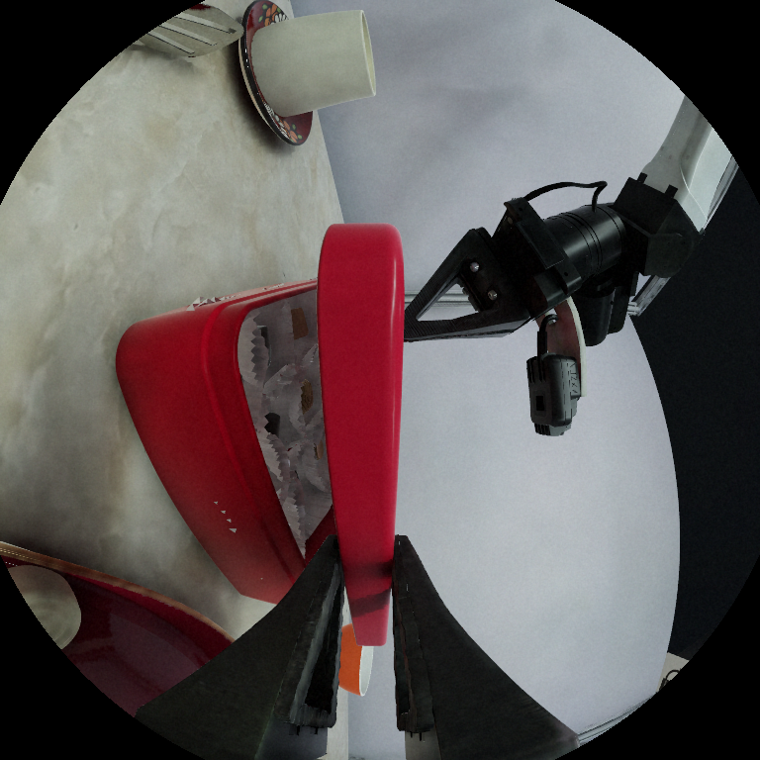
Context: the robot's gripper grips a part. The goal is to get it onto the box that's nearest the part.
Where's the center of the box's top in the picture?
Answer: (339, 428)
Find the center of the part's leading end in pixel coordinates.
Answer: (359, 427)
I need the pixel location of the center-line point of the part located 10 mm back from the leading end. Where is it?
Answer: (377, 427)
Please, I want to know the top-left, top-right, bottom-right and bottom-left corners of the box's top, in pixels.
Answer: (222, 310), (352, 275), (368, 454), (333, 620)
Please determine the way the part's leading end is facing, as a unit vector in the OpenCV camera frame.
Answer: [-1.00, -0.01, 0.00]
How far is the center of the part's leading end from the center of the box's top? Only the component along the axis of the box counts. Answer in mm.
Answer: 17.3 mm
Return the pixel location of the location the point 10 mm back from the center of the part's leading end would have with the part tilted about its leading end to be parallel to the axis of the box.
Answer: (377, 427)
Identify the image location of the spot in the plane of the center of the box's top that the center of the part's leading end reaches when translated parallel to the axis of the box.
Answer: (329, 427)
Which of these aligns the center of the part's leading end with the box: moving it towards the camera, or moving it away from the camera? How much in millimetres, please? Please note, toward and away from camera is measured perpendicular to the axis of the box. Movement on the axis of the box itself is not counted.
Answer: Can't tell exactly from this view: somewhere between 19.0 mm away and 31.0 mm away. A closer look or another angle would help.
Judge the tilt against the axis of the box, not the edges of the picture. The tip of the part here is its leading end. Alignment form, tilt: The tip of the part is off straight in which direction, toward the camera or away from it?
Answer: The tip is off straight by 6.6° toward the camera.
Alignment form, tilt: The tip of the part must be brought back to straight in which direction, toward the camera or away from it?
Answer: The tip must be brought back 6.6° away from the camera.
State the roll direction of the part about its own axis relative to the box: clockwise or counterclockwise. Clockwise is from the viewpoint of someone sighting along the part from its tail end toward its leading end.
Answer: clockwise
